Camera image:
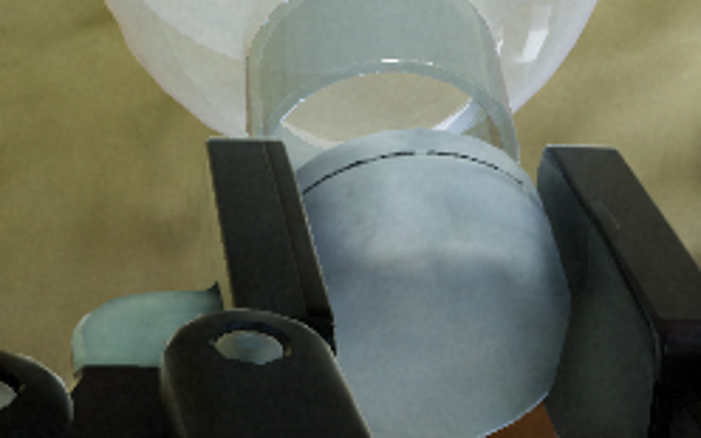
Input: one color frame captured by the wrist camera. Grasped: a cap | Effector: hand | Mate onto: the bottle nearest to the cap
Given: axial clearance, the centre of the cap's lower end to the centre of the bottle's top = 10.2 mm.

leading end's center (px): (398, 237)
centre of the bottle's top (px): (383, 168)
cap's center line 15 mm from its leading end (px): (426, 353)
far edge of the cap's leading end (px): (411, 338)
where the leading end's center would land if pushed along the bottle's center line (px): (389, 168)
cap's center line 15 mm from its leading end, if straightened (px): (414, 351)
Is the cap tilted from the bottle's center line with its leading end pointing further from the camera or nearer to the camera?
nearer
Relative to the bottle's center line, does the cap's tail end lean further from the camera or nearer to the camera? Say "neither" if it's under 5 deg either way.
neither
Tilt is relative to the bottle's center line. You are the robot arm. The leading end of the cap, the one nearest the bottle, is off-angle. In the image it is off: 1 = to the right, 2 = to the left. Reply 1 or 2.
2
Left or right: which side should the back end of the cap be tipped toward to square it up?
Left
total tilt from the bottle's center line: 4 deg
